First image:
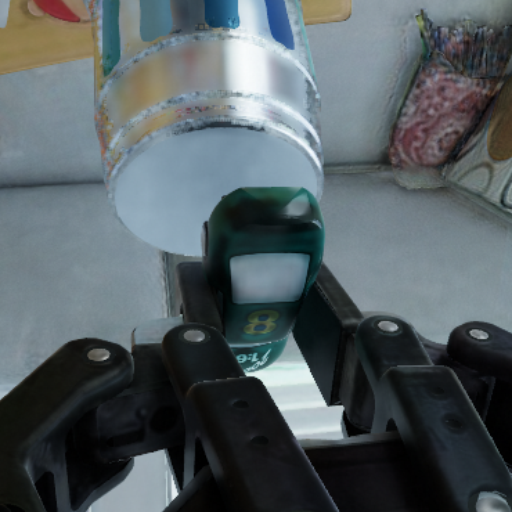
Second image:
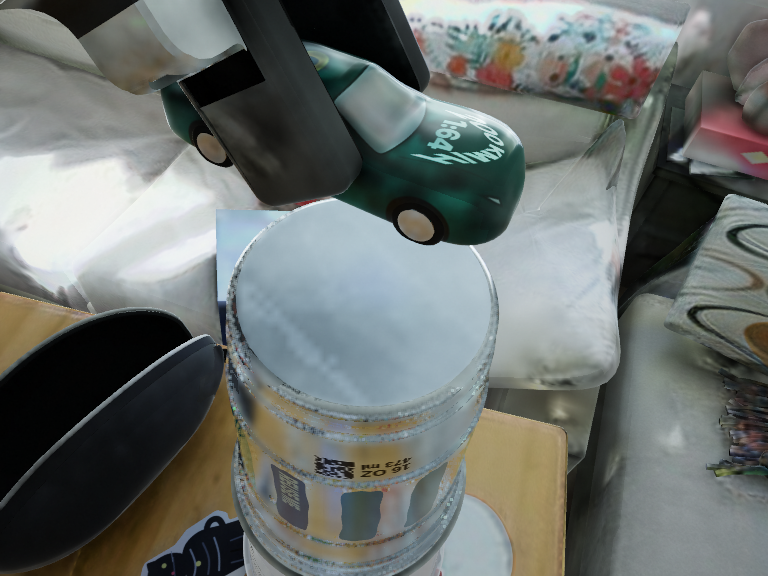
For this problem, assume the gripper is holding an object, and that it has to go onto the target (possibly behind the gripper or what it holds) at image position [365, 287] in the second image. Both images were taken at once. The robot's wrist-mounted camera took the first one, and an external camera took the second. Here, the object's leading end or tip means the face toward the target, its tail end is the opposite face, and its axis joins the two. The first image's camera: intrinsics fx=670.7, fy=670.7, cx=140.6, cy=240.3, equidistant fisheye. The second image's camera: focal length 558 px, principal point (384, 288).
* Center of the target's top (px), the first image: (217, 199)
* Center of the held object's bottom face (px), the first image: (245, 273)
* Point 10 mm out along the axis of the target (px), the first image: (220, 225)
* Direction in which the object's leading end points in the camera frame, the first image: [-0.04, -0.80, 0.59]
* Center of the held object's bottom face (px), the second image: (340, 161)
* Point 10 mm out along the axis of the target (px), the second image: (367, 261)
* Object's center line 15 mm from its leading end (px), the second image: (340, 94)
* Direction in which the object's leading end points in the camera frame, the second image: [-0.06, 0.62, 0.78]
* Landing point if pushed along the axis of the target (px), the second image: (338, 262)
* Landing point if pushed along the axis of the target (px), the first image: (233, 179)
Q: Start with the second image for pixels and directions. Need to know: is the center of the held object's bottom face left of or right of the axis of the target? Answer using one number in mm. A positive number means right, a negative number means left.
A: -6.7
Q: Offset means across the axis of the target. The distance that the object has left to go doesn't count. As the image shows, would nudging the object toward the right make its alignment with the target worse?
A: No
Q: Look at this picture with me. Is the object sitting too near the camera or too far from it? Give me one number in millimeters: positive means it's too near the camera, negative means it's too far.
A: -7.4 mm
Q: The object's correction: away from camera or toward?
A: Toward the camera.
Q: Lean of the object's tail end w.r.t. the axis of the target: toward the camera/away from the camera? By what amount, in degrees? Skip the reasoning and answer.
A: Away, 2°
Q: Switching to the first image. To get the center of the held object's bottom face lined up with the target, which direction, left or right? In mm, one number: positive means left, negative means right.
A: 5.6
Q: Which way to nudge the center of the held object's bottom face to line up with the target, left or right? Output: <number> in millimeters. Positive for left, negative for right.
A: 5.6
